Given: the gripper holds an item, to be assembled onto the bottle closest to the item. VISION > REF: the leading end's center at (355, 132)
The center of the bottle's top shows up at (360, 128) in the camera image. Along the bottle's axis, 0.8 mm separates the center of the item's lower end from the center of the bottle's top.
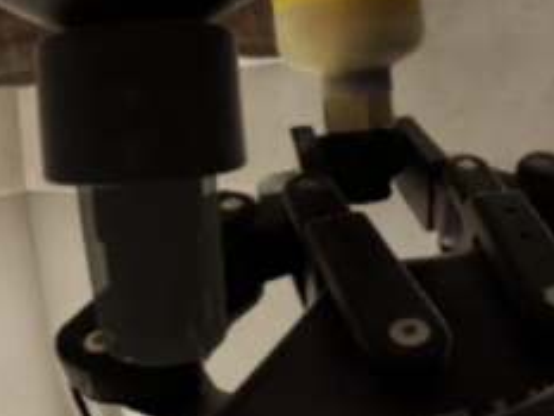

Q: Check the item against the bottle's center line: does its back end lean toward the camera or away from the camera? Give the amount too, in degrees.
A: toward, 1°
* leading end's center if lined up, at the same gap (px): (361, 131)
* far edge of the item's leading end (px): (355, 129)
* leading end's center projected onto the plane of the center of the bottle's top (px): (355, 129)
